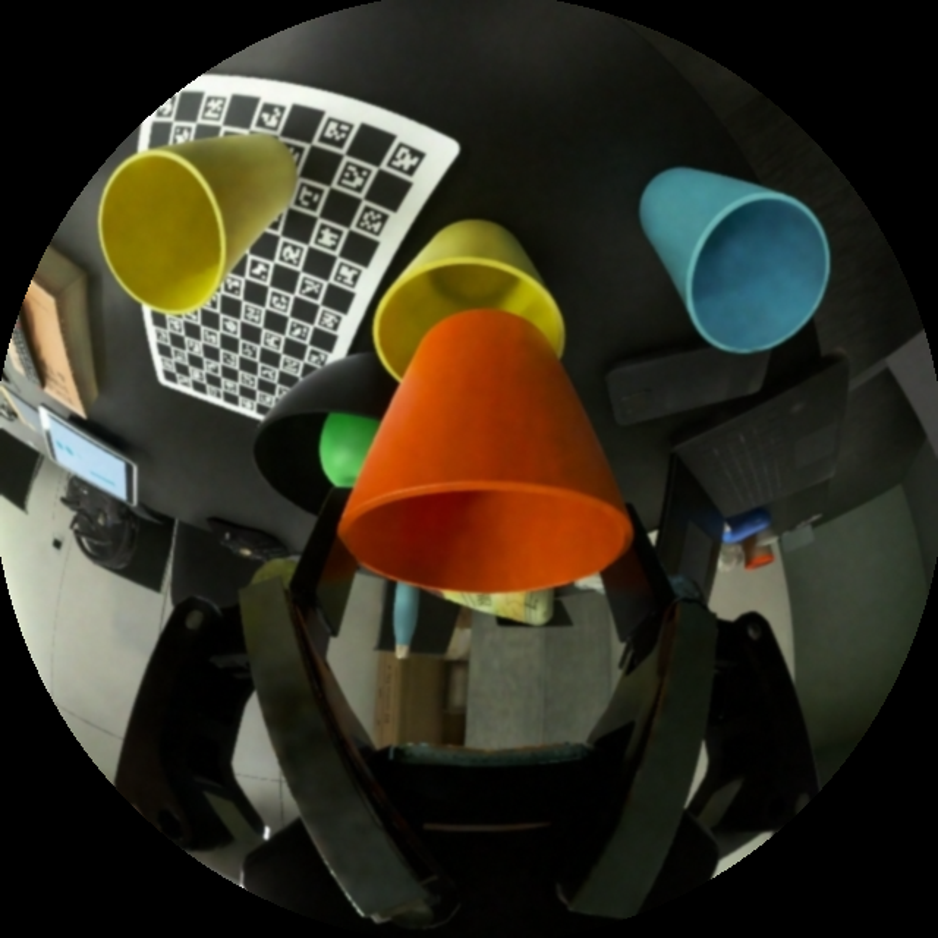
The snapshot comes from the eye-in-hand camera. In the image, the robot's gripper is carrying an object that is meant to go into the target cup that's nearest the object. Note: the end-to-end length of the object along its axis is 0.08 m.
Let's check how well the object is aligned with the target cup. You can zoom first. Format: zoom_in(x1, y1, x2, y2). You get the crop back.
zoom_in(140, 200, 650, 710)
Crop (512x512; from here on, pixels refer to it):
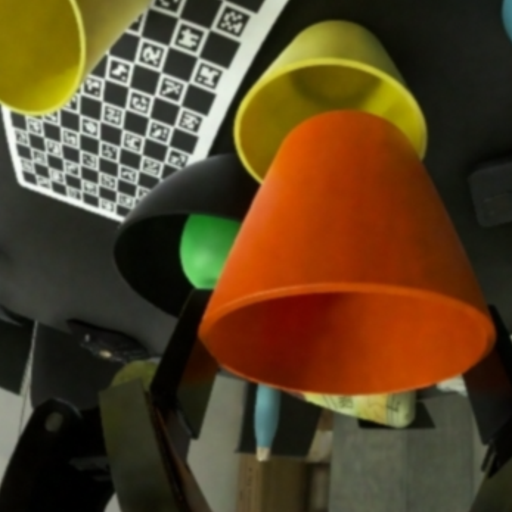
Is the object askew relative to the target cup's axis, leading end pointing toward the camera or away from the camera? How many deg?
Away, 5°
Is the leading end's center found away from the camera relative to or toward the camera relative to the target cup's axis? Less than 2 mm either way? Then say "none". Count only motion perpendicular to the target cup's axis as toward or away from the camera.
Away
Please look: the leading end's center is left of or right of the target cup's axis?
Right
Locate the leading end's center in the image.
(347, 169)
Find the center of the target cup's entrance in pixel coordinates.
(329, 146)
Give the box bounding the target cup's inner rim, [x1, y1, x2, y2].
[240, 65, 420, 205]
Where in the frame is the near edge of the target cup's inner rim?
(331, 64)
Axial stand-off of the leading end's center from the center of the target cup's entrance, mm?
4.3 mm
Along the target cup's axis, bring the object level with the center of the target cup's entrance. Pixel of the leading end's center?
(347, 162)
